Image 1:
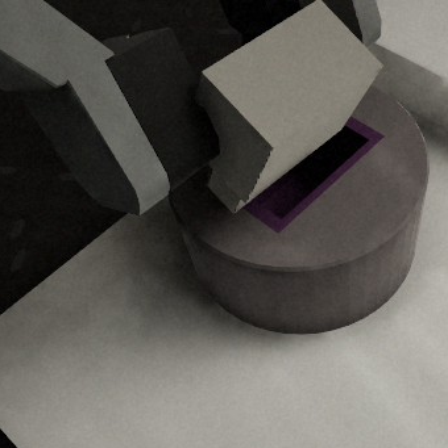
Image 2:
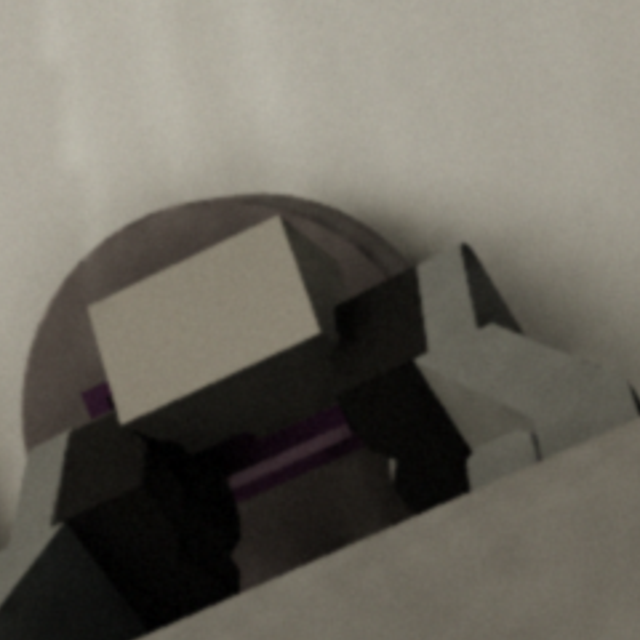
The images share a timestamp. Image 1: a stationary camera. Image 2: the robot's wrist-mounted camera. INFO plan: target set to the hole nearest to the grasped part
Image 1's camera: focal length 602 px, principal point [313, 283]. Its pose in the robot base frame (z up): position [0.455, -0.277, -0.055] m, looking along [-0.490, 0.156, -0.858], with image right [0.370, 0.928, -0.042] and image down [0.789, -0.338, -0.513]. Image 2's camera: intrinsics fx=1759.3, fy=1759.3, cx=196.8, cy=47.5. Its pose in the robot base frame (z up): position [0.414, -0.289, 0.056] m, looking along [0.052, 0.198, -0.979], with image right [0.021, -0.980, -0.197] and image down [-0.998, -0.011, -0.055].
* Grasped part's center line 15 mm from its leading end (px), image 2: [245, 346]
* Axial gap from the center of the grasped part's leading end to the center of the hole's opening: 0.007 m
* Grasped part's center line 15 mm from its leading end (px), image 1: [276, 116]
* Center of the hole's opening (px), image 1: [296, 157]
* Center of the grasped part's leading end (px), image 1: [253, 167]
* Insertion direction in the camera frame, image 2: [0.20, 0.06, 0.98]
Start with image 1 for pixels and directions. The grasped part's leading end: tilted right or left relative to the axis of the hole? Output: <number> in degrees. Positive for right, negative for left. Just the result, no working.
-18
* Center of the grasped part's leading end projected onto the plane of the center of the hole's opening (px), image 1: [258, 195]
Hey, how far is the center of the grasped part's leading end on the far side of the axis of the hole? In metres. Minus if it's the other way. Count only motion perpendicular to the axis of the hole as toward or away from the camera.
-0.007
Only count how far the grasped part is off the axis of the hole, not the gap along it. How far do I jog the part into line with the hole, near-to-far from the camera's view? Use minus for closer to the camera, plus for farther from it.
+7 mm
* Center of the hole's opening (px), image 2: [227, 416]
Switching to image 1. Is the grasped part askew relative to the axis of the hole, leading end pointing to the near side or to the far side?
Far side
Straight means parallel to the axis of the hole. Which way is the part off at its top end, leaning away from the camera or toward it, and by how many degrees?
Toward the camera, 15°
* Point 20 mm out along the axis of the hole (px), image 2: [191, 446]
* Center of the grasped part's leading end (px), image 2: [301, 379]
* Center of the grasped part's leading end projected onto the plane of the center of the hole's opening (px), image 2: [310, 370]
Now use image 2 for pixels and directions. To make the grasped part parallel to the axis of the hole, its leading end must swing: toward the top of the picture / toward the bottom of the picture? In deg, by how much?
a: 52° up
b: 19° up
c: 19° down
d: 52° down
b
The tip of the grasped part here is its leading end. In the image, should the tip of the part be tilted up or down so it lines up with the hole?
up
